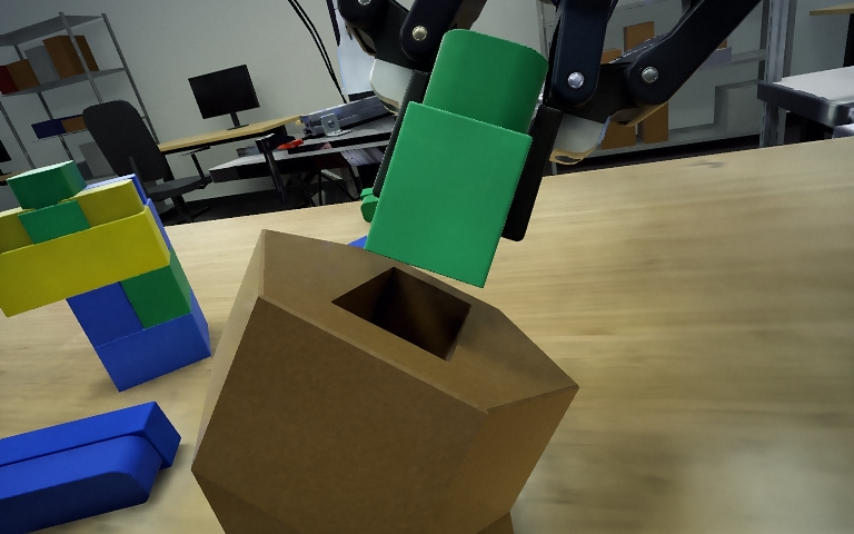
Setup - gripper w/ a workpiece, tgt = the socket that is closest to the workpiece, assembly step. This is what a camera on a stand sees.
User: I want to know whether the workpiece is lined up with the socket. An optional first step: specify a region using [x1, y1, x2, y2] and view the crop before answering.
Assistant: [200, 0, 660, 460]
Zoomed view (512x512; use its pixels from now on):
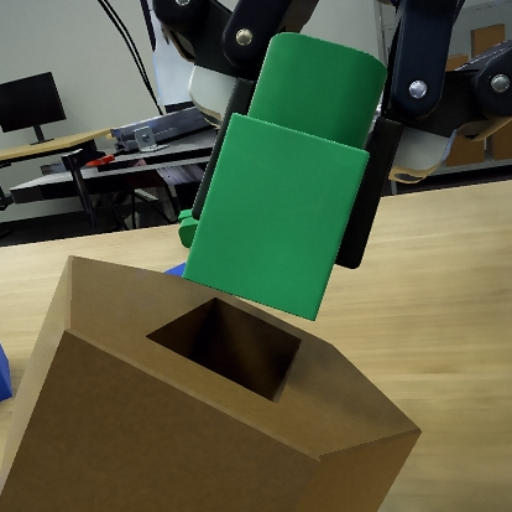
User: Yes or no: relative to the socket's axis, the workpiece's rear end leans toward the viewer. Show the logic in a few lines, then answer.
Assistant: If it were straight, the workpiece would be seen about 79° from end-on
It's seen about 87° from end-on
Its rear end leans 87 - 79 = 8° away from the viewer, so its leading end points toward the viewer
So: No
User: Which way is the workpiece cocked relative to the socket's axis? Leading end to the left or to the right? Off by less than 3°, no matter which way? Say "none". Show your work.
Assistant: Leading end at [261, 294]
50 mm back along its center line: [317, 119]
If it were straight, that would be at [341, 122]
The difference has a component of 23.6 px to the left
At about 3.77 px/mm, that's 23.6 / 3.77 = 6.3 mm
Its rear end leans asin(6.3 / 50) = 7° that way, so its leading end points to the right
So: Right
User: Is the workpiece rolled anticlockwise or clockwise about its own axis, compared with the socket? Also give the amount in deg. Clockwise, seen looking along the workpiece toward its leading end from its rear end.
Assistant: Anticlockwise, 1°
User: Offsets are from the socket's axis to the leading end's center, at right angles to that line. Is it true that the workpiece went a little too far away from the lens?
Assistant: Yes
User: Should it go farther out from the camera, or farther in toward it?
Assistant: Farther in toward the camera, 4.5 mm.
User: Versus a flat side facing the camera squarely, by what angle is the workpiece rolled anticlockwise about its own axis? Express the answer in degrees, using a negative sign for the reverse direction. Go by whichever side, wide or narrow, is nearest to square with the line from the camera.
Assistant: -5
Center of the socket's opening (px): [239, 338]
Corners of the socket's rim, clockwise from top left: [144, 336], [215, 297], [302, 339], [277, 404]
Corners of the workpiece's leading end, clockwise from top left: [180, 277], [226, 277], [314, 306], [315, 321]
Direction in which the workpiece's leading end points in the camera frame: [-0.30, 0.95, 0.07]
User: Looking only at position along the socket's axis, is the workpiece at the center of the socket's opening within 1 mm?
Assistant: No
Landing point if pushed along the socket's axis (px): [242, 335]
